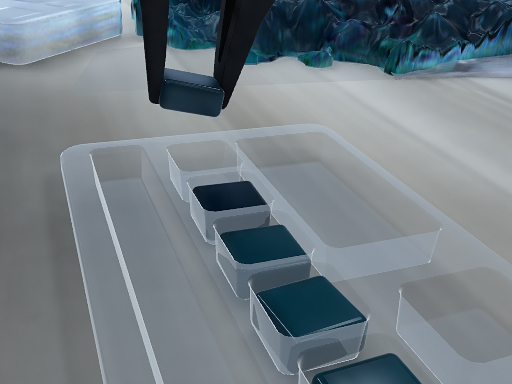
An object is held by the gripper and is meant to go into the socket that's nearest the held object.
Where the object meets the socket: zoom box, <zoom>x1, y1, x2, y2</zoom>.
<zoom>130, 60, 320, 250</zoom>
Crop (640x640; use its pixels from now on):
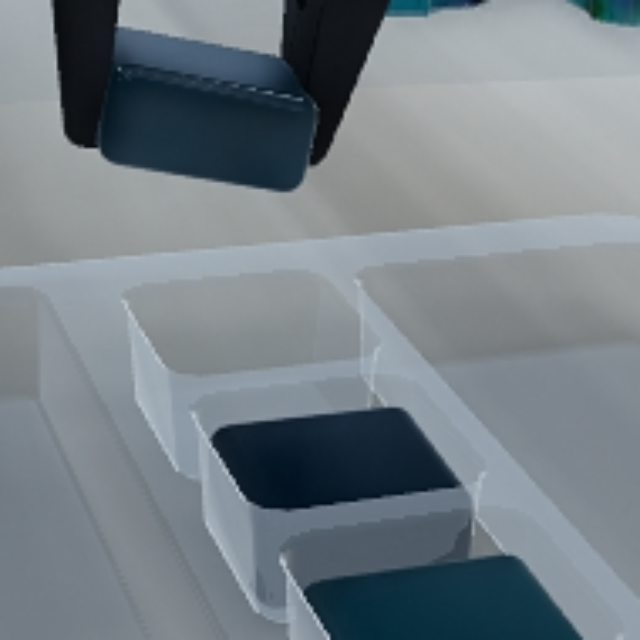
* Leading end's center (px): (189, 155)
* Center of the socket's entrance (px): (249, 319)
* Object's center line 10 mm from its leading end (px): (208, 59)
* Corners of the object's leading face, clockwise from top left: (82, 112), (271, 145), (303, 201), (96, 167)
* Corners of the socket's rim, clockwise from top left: (117, 287), (316, 268), (389, 353), (173, 378)
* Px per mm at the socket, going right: 9.7
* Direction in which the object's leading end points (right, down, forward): [-0.23, 0.90, 0.36]
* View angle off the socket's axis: 66°
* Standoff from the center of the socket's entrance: 16.2 mm
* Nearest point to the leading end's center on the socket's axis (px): (250, 169)
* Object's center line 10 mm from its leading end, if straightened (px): (188, 58)
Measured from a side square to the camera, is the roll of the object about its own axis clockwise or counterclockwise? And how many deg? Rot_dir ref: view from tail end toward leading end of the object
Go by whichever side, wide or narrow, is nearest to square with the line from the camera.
9° counterclockwise
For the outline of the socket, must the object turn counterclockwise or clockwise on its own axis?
Counterclockwise
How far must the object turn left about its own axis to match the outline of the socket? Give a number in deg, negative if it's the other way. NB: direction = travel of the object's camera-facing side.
-9
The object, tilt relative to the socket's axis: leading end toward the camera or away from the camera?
Toward
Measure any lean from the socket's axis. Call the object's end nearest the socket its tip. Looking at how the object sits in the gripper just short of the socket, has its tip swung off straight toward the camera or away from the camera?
Its tip has swung 5° toward the camera.
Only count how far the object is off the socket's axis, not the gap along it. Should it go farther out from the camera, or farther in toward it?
Farther in toward the camera, 3.9 mm.
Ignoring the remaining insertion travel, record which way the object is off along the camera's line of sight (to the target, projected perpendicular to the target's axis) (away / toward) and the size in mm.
Away, 3.9 mm
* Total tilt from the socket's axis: 12°
